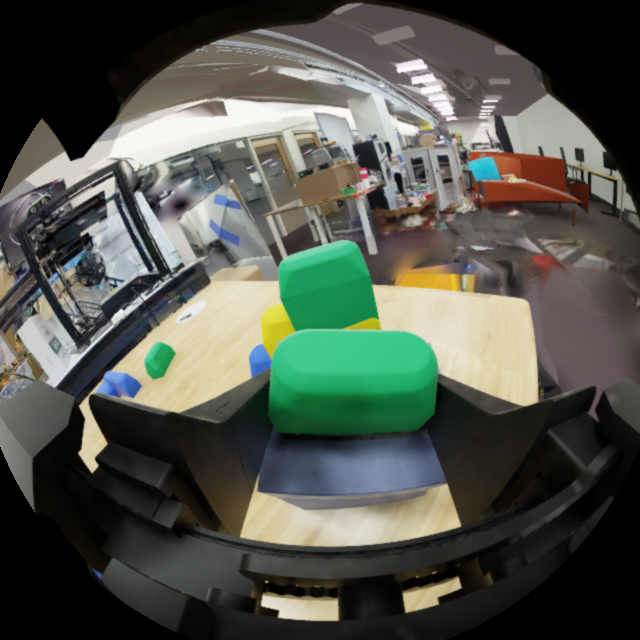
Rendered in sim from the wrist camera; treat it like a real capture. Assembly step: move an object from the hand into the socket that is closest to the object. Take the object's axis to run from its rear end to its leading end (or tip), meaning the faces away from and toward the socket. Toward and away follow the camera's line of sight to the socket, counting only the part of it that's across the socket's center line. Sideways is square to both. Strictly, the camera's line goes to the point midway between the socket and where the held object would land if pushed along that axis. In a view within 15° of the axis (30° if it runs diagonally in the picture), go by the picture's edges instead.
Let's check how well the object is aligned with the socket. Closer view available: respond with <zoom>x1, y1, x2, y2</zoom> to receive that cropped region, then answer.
<zoom>220, 270, 490, 540</zoom>
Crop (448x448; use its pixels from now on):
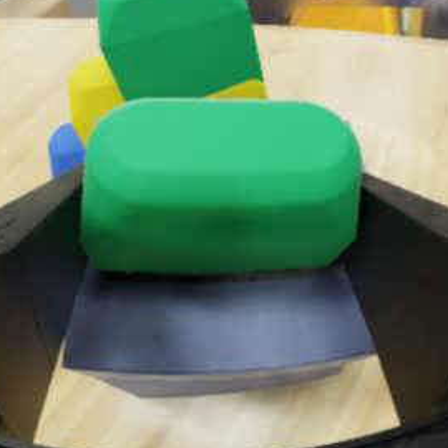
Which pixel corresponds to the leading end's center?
[213, 219]
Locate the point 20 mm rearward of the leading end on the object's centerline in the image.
[221, 184]
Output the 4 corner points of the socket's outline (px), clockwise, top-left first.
[131, 173], [330, 171], [352, 263], [123, 273]
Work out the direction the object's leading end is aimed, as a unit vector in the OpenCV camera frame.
[0.01, 0.70, 0.72]
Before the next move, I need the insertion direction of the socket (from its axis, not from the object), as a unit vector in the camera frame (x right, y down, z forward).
[-0.01, 0.71, 0.70]
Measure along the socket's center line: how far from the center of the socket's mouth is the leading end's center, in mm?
4 mm
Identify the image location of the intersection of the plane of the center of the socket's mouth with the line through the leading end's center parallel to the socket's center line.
[212, 224]
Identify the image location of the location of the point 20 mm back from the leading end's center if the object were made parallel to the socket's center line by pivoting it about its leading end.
[222, 183]
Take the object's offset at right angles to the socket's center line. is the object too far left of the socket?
yes
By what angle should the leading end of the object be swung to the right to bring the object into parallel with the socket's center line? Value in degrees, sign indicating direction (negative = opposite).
0
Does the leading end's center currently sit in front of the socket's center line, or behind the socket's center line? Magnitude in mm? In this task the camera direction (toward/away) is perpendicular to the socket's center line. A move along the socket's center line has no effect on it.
4 mm in front
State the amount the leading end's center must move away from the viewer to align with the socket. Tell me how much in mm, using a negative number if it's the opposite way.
4
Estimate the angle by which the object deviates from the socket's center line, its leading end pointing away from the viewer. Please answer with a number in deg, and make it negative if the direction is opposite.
1
